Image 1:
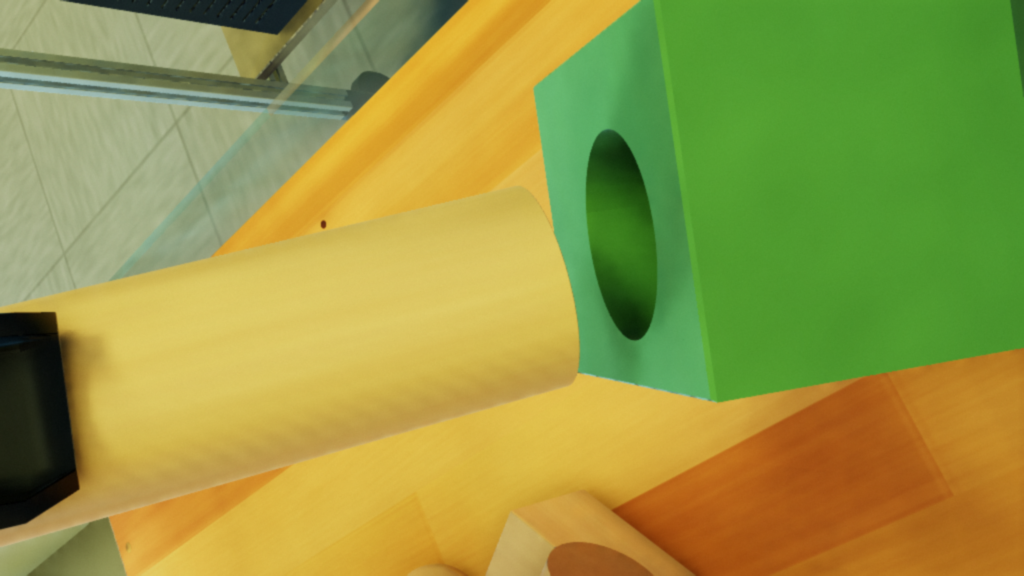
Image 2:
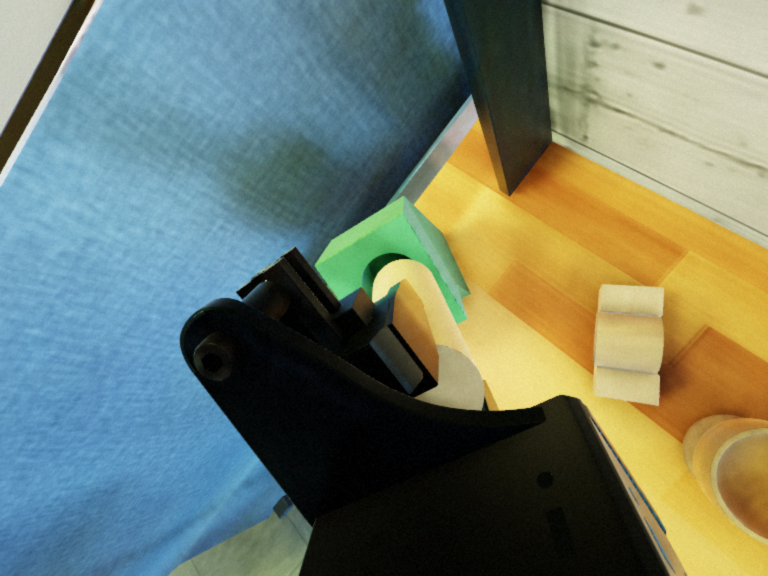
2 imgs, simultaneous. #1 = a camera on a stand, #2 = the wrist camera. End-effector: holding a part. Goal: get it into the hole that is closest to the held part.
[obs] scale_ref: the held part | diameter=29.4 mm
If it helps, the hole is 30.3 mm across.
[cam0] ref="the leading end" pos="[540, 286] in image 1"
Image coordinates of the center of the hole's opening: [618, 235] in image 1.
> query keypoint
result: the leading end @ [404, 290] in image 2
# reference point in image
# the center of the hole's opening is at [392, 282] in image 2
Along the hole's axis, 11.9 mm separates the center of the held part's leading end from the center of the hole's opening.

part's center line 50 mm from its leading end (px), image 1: [186, 378]
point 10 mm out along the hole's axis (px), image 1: [551, 245]
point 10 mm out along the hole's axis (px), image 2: [391, 290]
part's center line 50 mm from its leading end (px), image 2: [413, 334]
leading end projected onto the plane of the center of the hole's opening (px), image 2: [404, 281]
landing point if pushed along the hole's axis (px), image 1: [619, 274]
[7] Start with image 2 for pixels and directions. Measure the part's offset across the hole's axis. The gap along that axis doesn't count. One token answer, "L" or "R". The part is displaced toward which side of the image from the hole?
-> R
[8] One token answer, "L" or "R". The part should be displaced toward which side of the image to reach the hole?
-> L
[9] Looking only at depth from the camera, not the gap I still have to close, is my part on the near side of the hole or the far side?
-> It's on the near side.
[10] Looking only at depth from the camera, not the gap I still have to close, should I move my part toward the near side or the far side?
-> Toward the far side.
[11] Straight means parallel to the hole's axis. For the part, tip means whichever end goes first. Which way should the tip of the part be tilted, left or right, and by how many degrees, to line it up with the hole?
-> Right, 4 degrees
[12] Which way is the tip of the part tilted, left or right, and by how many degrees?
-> Left, 4 degrees
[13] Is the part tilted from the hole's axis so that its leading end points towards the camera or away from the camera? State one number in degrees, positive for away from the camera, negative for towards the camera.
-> +5
